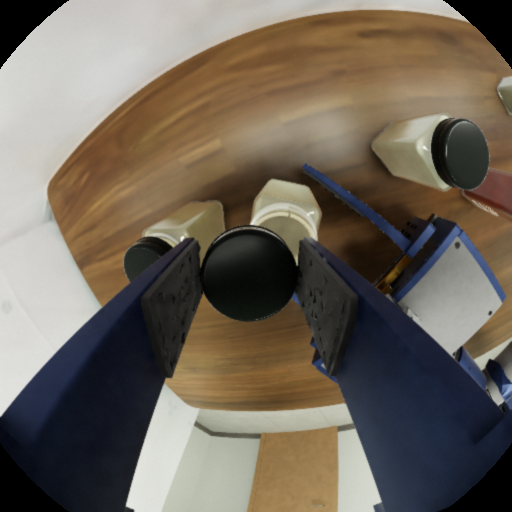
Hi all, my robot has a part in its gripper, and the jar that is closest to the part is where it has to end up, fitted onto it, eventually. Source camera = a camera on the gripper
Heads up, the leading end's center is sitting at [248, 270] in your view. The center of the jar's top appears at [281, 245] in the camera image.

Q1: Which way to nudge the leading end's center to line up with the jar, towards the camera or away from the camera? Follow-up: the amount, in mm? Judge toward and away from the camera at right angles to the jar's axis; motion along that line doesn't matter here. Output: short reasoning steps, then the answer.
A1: Leading end at [248, 270], jar at [281, 245]
Gap along the axis ≈ 17.4 mm
Pushed straight on, it lands at [254, 253]
Its miss has a component of 13.8 px away from the camera
Scale that way ≈ 1.76 px/mm
Offset = 13.8 / 1.76 = 7.8 mm
So: Towards, 7.8 mm
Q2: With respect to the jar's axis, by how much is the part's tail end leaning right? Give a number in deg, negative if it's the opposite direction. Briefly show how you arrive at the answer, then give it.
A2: Leading end at [248, 270]
10 mm back along its center line: [249, 277]
If it were straight, that would be at [244, 282]
The difference has a component of 3.5 px right
At about 2.43 px/mm, that's 3.5 / 2.43 = 1.4 mm
Its tail end leans asin(1.4 / 10) = 8° that way, so its leading end points left
So: 8
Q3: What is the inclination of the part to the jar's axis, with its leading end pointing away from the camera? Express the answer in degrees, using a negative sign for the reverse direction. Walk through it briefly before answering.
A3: Leading end at [248, 270]
10 mm back along its center line: [249, 277]
If it were straight, that would be at [244, 282]
The difference has a component of 5.3 px towards the camera
At about 2.0 px/mm, that's 5.3 / 2.0 = 2.6 mm
Its tail end leans asin(2.6 / 10) = 15° that way, so its leading end points away from the camera
So: 15
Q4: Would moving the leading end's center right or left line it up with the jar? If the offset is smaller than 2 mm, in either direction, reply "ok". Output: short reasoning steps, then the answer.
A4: Leading end at [248, 270], jar at [281, 245]
Gap along the axis ≈ 17.4 mm
Pushed straight on, it lands at [254, 253]
Its miss has a component of 24.3 px left
Scale that way ≈ 1.95 px/mm
Offset = 24.3 / 1.95 = 12.5 mm
So: Right
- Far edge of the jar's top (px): [273, 275]
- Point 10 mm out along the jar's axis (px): [280, 254]
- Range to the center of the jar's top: 11.1 cm
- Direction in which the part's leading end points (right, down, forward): [-0.05, -0.23, 0.97]
